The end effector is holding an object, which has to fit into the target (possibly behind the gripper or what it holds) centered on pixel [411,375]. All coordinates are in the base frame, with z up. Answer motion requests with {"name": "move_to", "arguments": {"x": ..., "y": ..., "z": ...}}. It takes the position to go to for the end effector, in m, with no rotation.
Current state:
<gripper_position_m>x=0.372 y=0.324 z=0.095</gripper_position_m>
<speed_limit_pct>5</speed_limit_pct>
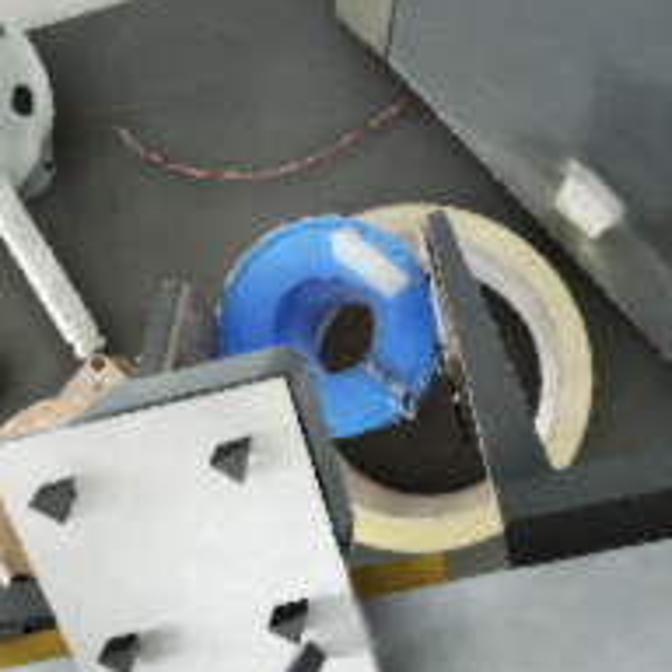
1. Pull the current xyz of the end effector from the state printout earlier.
x=0.372 y=0.324 z=0.095
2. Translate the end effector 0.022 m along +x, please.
{"name": "move_to", "arguments": {"x": 0.394, "y": 0.324, "z": 0.095}}
